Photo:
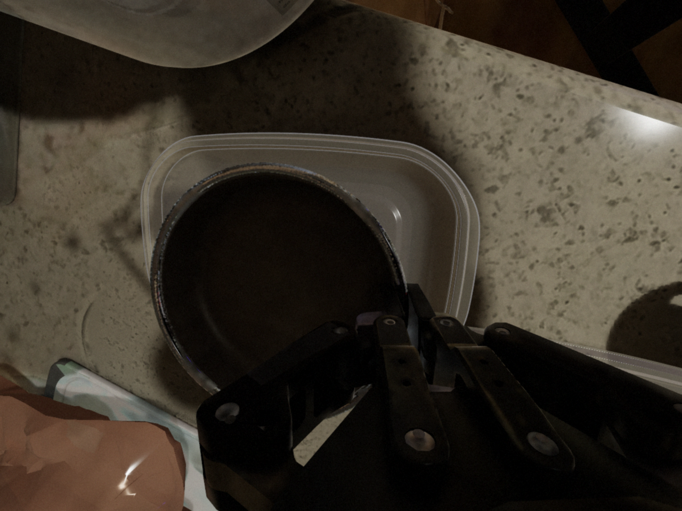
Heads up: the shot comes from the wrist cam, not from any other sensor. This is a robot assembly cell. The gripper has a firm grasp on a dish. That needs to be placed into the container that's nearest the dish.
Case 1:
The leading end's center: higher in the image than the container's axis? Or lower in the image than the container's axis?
lower
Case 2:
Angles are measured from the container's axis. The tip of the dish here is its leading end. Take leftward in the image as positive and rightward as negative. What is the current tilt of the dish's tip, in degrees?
2.6°
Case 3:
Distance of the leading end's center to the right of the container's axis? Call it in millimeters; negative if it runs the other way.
19.4
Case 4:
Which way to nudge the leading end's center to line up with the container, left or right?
left
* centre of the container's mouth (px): (287, 256)
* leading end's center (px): (288, 287)
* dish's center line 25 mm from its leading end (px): (270, 302)
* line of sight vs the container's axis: 27.6°
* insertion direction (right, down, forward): [0.26, -0.24, 0.94]
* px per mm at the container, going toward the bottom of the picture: 1.4
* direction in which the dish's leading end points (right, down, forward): [0.21, -0.23, 0.95]
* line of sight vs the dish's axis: 27.7°
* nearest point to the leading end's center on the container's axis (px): (256, 274)
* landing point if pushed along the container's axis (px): (313, 266)
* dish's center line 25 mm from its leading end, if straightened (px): (268, 303)
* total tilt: 2.8°
